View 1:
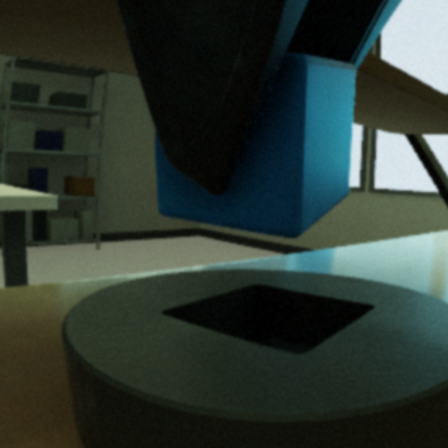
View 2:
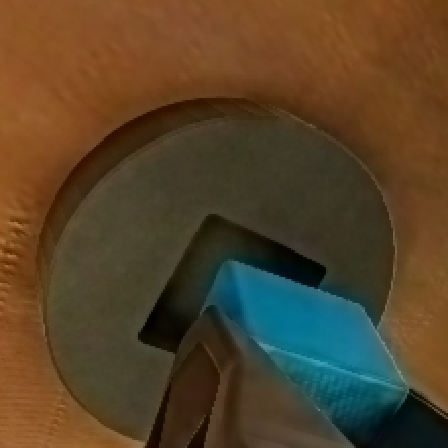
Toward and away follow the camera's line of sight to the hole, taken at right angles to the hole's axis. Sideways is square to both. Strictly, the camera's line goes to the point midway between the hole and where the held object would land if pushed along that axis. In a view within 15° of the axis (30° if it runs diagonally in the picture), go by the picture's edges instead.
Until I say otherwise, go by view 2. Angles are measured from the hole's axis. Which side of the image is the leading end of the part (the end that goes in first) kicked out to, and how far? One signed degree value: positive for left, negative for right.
-10°

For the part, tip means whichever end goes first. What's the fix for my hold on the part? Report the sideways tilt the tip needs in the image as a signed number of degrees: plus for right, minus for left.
-10°

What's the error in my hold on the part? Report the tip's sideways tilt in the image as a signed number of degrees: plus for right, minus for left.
10°

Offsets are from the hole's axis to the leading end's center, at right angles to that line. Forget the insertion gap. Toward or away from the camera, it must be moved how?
Away from the camera

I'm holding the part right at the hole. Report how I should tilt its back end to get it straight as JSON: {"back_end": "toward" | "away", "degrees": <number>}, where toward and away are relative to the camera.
{"back_end": "away", "degrees": 8}

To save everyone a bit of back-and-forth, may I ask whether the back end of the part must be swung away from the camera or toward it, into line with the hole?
Away

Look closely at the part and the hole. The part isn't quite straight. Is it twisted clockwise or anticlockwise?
anticlockwise
